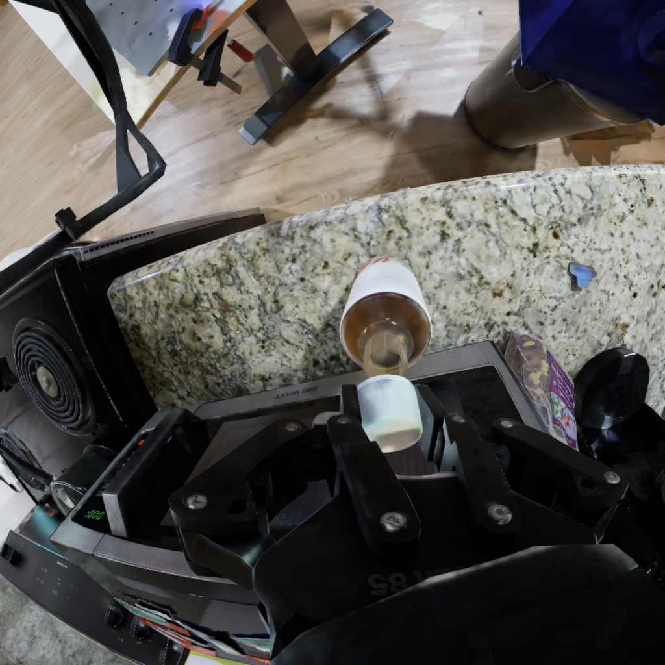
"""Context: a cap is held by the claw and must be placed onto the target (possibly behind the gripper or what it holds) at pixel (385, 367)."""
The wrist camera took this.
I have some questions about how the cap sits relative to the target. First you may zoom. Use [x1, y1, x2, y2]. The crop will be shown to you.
[300, 310, 470, 480]
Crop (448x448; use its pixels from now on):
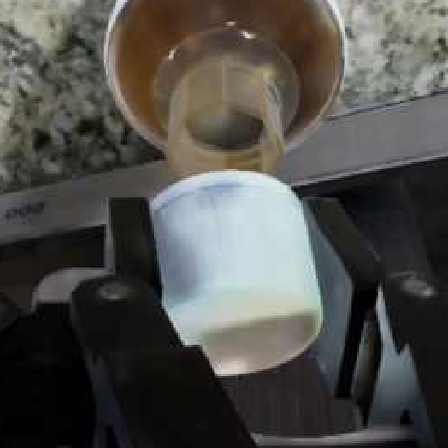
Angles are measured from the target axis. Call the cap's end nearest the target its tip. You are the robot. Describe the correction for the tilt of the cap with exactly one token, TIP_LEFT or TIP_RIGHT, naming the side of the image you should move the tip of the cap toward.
TIP_RIGHT
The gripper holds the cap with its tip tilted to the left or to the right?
The tip is tilted to the left.
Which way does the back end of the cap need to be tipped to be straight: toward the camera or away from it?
The back end needs to be tipped toward the camera.
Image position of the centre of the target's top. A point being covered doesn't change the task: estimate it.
[224, 153]
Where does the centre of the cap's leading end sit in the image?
[222, 224]
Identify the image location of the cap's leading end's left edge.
[139, 229]
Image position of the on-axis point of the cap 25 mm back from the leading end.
[234, 340]
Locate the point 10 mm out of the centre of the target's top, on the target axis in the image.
[224, 177]
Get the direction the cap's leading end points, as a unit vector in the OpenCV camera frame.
[0.01, -0.66, 0.75]
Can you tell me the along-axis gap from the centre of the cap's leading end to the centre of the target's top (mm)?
28 mm
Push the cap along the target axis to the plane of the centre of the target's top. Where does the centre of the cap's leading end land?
[223, 152]
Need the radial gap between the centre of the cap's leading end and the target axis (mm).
0 mm
